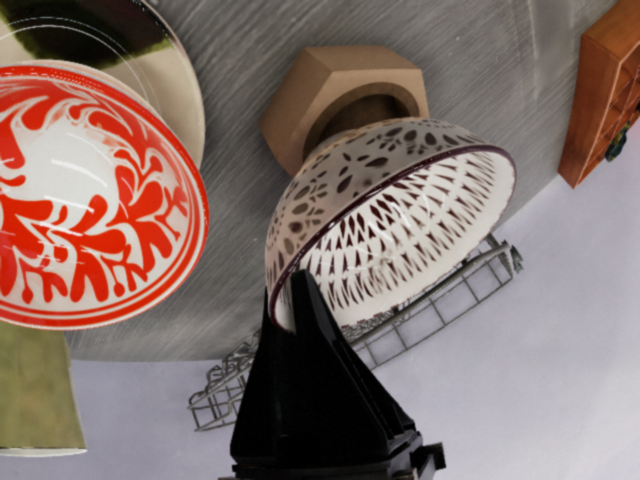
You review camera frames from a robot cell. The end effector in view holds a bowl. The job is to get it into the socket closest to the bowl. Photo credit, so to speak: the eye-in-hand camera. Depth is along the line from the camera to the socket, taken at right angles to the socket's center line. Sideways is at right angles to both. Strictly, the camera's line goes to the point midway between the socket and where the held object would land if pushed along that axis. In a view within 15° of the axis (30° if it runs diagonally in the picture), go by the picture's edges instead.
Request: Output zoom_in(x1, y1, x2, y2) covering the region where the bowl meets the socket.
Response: zoom_in(200, 50, 510, 360)
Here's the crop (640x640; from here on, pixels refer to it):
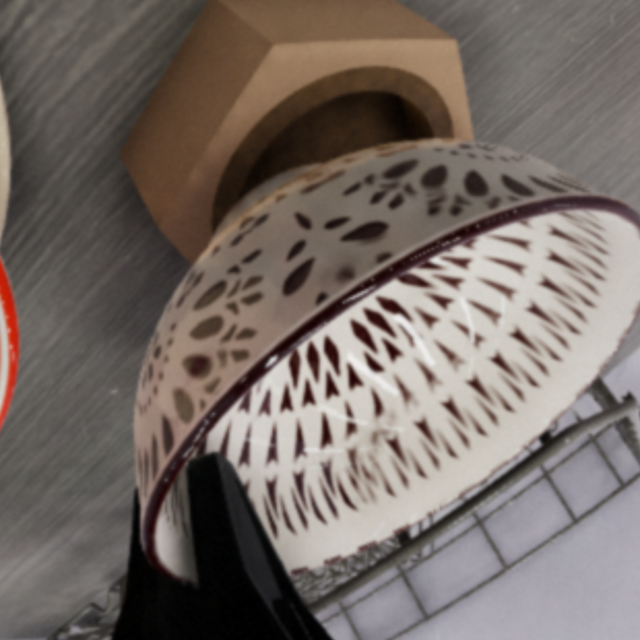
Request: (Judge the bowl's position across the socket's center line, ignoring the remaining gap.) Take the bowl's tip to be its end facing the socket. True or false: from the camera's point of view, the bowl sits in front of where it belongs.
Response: False
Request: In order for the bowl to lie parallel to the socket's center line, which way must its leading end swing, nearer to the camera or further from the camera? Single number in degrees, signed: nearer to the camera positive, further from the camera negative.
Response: 1
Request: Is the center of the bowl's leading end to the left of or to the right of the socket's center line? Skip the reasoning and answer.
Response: Left
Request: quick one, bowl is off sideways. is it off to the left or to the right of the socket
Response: to the left
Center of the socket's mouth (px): (342, 190)
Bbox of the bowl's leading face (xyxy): [201, 160, 378, 314]
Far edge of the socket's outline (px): (378, 244)
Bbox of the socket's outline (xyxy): [236, 91, 434, 274]
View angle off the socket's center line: 50°
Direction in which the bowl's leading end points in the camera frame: [-0.40, -0.76, 0.52]
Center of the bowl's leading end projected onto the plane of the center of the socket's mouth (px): (291, 239)
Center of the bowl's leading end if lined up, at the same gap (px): (345, 194)
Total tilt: 1°
